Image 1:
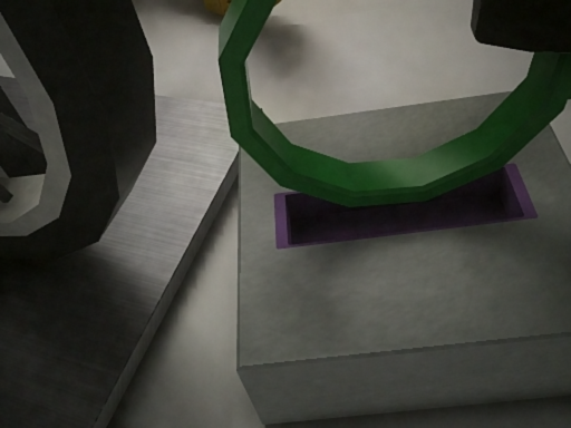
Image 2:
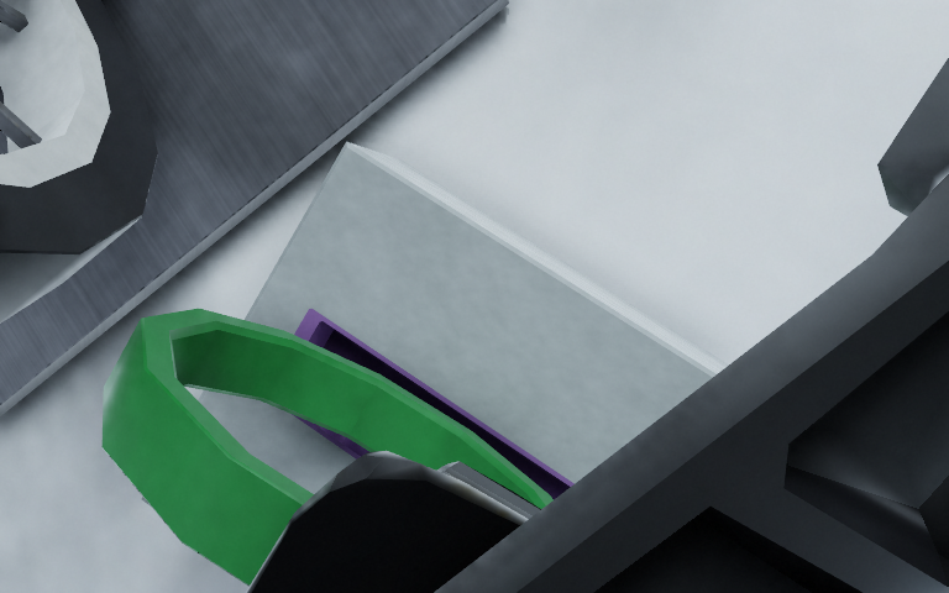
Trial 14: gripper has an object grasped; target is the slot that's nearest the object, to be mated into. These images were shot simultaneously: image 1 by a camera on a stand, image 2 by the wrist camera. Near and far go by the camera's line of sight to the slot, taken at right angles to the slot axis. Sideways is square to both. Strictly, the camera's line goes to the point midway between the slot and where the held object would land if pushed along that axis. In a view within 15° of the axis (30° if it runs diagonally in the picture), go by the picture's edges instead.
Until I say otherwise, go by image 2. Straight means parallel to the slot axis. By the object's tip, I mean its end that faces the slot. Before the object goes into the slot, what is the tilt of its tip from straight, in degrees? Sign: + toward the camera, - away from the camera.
-3°
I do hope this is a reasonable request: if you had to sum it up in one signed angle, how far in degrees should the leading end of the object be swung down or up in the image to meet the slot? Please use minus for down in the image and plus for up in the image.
-4°
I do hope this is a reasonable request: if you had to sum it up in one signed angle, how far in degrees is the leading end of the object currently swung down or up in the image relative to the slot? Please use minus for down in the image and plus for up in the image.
+4°
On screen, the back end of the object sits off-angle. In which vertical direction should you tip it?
Up
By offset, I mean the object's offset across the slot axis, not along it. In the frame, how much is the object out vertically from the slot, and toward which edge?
4.3 mm, toward the top edge
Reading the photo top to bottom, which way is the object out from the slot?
Toward the top
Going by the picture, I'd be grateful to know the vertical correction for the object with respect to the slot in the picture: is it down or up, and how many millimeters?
Down, 4.3 mm
